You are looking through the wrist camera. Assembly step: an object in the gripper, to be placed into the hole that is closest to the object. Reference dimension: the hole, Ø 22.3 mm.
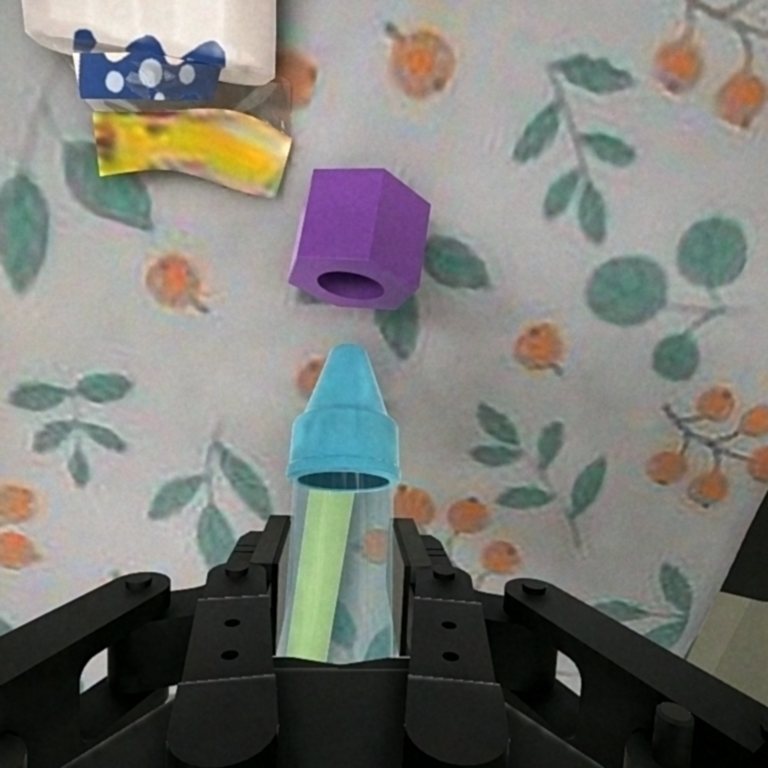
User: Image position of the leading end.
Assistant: [348, 350]

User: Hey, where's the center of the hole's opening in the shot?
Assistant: [350, 286]

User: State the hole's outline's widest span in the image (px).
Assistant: 68 px

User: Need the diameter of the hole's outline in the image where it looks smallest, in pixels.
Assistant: 26 px

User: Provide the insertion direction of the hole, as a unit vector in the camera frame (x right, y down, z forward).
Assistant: [0.15, -0.96, 0.22]

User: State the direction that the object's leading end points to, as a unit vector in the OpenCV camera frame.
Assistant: [0.01, -0.93, 0.37]

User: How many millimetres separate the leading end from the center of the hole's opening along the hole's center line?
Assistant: 21.5 mm

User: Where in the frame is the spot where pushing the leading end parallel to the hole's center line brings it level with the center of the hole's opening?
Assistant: [359, 287]

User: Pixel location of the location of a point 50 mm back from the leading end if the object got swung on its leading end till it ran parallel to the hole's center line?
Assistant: [321, 509]

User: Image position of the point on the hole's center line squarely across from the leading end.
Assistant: [339, 348]

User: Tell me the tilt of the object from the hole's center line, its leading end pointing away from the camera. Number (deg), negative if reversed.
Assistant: 9.9

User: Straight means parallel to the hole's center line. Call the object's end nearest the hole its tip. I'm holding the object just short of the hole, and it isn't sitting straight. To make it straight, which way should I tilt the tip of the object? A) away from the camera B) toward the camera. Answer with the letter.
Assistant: B

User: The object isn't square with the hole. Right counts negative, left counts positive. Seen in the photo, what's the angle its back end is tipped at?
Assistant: -6.7°

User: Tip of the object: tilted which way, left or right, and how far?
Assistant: 6.7° to the left

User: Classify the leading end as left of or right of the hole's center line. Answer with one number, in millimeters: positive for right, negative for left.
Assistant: 2.8

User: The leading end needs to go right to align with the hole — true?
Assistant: No
